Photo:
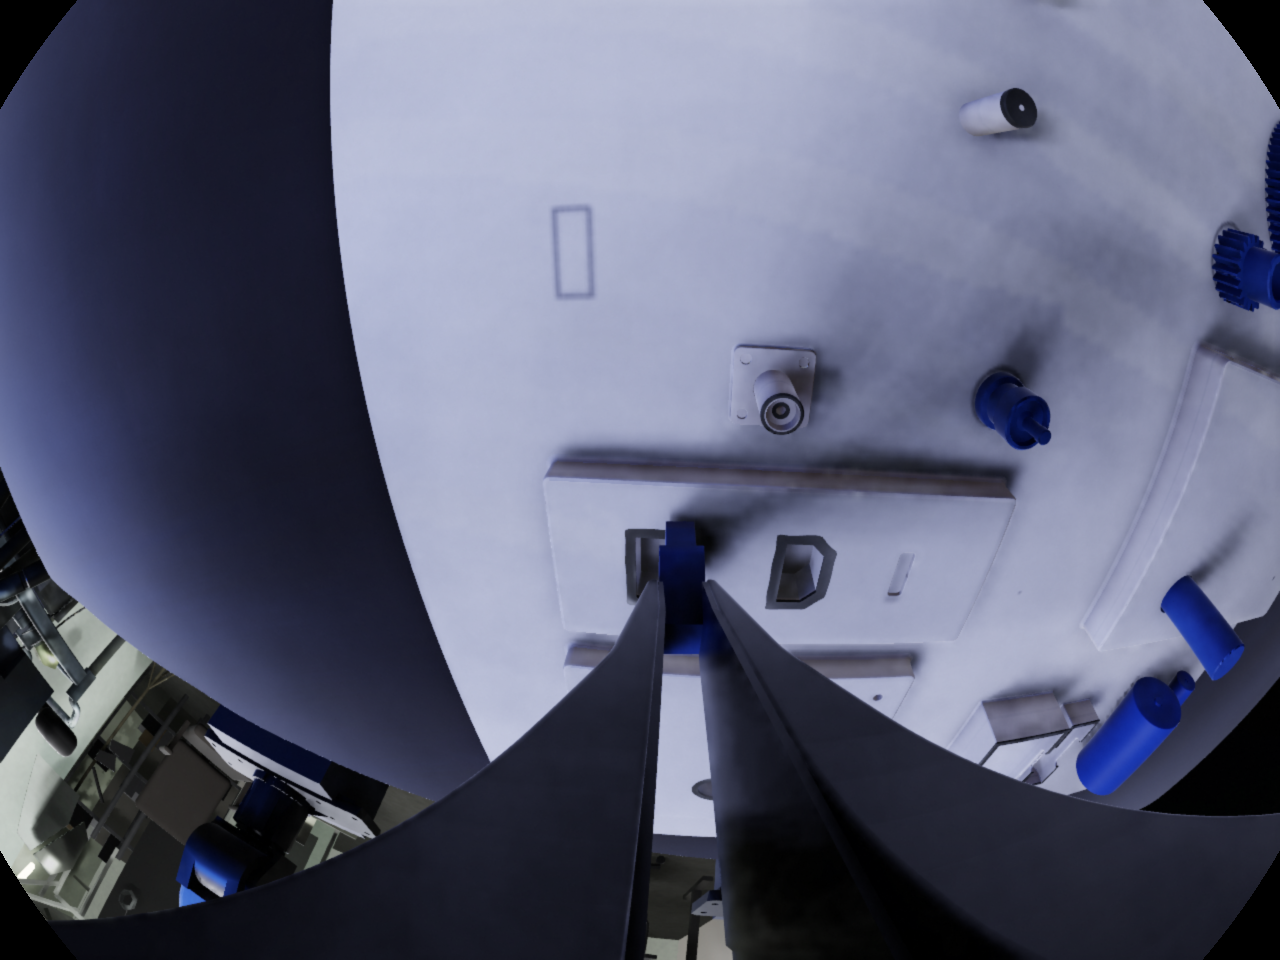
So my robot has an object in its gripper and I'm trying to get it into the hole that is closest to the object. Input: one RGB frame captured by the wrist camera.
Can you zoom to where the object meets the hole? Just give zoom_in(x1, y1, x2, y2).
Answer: zoom_in(540, 500, 810, 770)
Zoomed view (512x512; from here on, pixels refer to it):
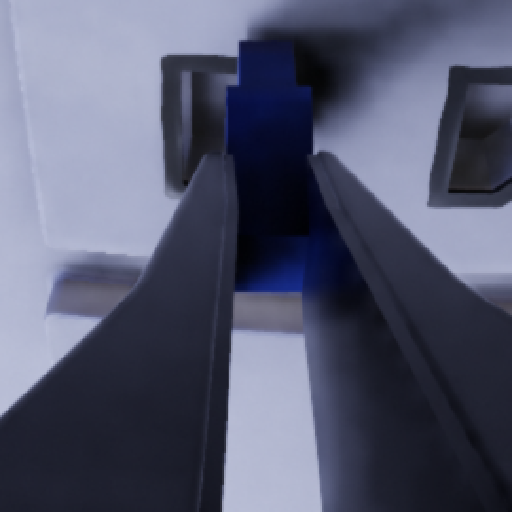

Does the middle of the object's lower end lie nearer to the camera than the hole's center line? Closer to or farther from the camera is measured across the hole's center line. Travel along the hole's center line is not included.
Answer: yes

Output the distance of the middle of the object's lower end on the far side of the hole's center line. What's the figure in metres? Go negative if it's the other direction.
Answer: -0.008

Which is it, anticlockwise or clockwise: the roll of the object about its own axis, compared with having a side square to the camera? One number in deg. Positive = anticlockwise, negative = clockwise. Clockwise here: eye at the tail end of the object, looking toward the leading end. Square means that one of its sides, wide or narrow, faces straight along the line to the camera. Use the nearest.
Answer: -4

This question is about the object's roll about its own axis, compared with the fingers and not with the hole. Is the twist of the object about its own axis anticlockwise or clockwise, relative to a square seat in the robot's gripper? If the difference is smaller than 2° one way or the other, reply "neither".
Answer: neither

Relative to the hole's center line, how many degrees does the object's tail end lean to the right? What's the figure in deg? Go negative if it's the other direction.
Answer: +5

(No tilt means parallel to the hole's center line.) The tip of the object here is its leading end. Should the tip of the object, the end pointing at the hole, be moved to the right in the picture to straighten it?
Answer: Yes

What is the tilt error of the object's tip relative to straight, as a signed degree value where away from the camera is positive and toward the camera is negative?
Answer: -4°

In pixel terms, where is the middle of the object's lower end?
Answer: (262, 98)

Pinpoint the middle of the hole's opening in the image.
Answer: (209, 132)

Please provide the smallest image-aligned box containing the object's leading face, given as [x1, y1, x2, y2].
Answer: [235, 40, 292, 150]

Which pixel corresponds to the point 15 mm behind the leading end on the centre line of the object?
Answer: (266, 187)

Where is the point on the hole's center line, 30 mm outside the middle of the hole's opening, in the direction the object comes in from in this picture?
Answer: (181, 310)

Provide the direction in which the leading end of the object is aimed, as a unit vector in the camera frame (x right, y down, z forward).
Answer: [0.03, -0.56, 0.83]

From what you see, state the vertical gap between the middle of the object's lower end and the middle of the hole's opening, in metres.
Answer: 0.001

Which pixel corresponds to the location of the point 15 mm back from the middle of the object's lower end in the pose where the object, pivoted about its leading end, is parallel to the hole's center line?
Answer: (255, 179)

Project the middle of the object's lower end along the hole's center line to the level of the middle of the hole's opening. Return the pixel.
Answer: (263, 92)
